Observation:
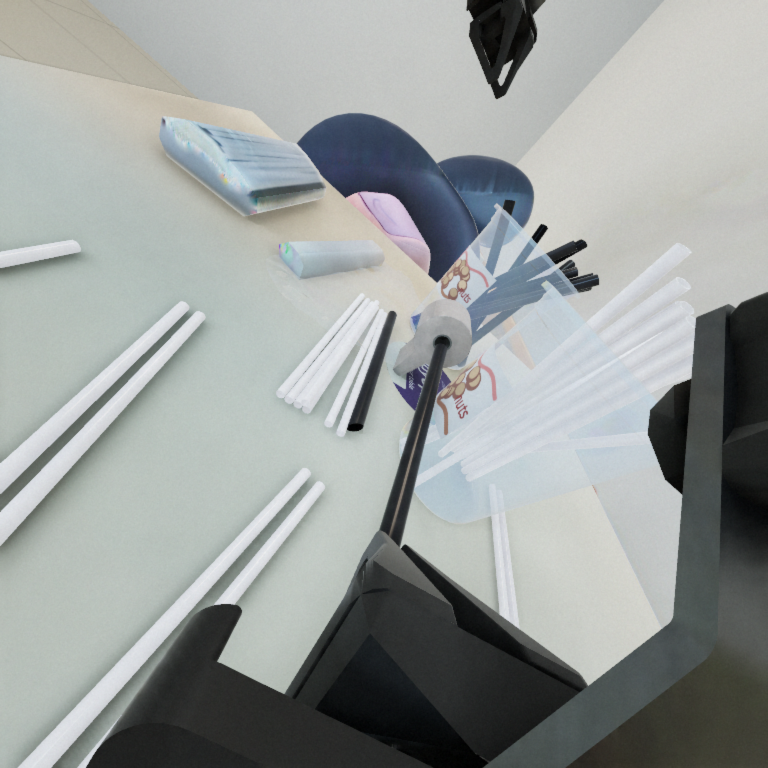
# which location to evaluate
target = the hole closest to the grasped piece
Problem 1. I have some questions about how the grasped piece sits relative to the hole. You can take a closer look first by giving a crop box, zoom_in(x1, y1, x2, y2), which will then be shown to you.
zoom_in(410, 310, 510, 410)
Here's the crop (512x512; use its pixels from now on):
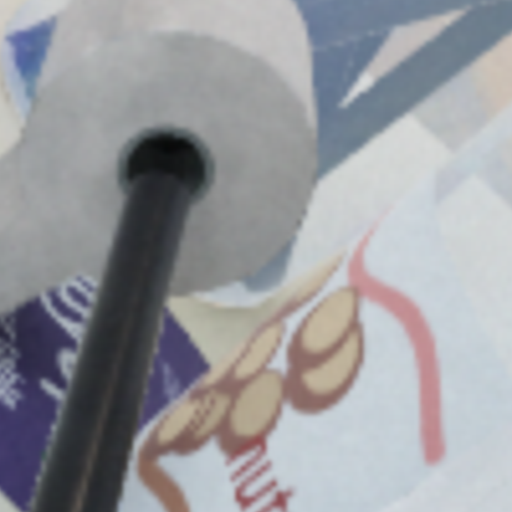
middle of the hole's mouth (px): (164, 170)
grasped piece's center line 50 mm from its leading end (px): (111, 371)
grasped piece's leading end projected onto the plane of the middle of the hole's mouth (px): (161, 169)
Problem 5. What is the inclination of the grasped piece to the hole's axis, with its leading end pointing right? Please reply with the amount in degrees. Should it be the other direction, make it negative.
+4.3
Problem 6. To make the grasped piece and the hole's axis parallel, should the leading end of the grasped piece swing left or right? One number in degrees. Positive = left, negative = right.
+4.3
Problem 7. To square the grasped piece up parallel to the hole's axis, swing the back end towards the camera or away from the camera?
towards
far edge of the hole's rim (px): (160, 205)
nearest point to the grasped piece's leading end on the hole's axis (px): (161, 201)
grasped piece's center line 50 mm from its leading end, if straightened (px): (139, 353)
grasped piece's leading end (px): (157, 200)
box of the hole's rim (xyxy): [125, 134, 204, 205]
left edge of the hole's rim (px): (125, 166)
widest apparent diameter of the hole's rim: 79 px
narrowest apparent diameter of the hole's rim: 71 px
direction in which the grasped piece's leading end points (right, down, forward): [0.28, -0.59, 0.76]
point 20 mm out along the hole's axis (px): (159, 221)
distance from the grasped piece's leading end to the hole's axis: 0.7 mm
